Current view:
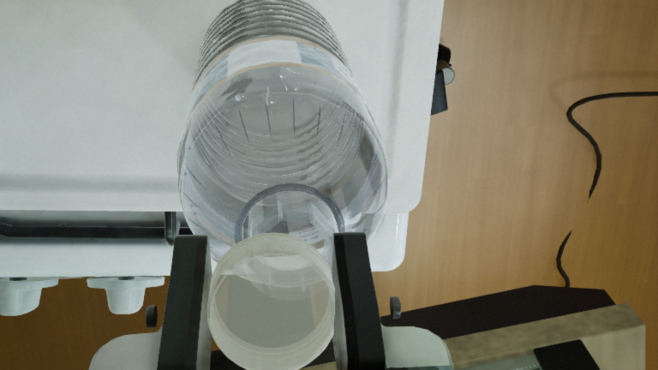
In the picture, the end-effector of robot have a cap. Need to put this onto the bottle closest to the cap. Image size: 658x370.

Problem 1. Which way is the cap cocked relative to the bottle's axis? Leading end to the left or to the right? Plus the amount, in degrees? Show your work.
Leading end at [272, 294]
10 mm back along its center line: [273, 309]
If it were straight, that would be at [274, 319]
The difference has a component of 0.0 px to the right
At about 4.87 px/mm, that's 0.0 / 4.87 = 0.0 mm
Its back end leans asin(0.0 / 10) = 0° that way
Answer: 0°

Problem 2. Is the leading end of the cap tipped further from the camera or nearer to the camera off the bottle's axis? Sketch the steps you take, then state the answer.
If it were straight, the cap would be seen about 32° from end-on
It's seen about 18° from end-on
Its back end leans 32 - 18 = 14° nearer to the camera, so its leading end points further from the camera
Answer: Further

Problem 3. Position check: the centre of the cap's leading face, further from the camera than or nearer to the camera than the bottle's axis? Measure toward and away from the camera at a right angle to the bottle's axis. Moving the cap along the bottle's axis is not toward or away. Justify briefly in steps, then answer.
Leading end at [272, 294], bottle at [292, 254]
Gap along the axis ≈ 21.3 mm
Pushed straight on, it lands at [269, 247]
Its miss has a component of 9.0 px nearer to the camera
Scale that way ≈ 3.61 px/mm
Offset = 9.0 / 3.61 = 2.5 mm
Answer: Nearer

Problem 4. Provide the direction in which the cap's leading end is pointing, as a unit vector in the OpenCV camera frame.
[-0.08, -0.17, 0.98]
